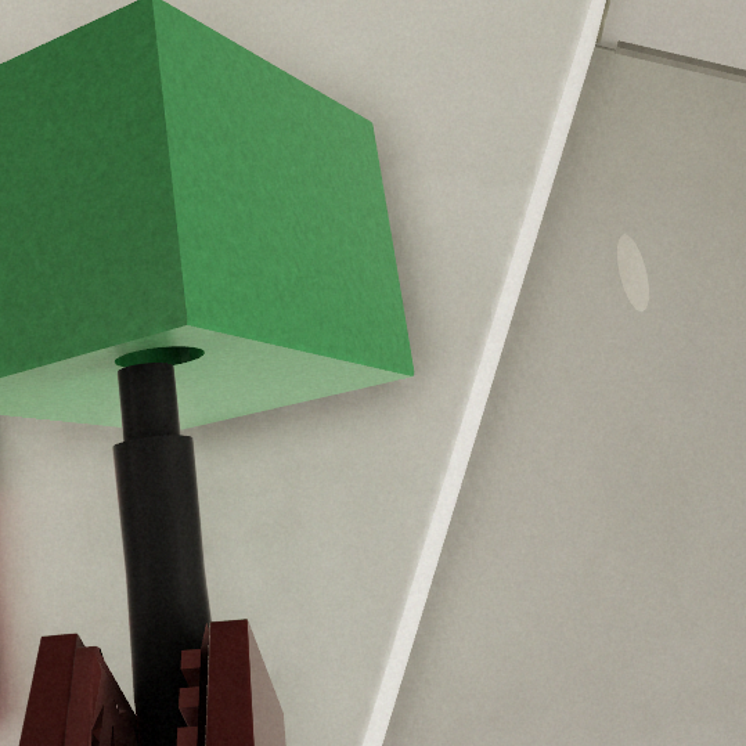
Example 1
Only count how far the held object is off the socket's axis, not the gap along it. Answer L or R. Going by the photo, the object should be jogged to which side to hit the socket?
R
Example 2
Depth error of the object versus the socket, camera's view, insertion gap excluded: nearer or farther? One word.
nearer
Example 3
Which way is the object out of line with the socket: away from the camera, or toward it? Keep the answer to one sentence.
It is out of line toward the camera.
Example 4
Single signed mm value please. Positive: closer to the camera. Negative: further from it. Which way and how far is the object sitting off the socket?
3.5
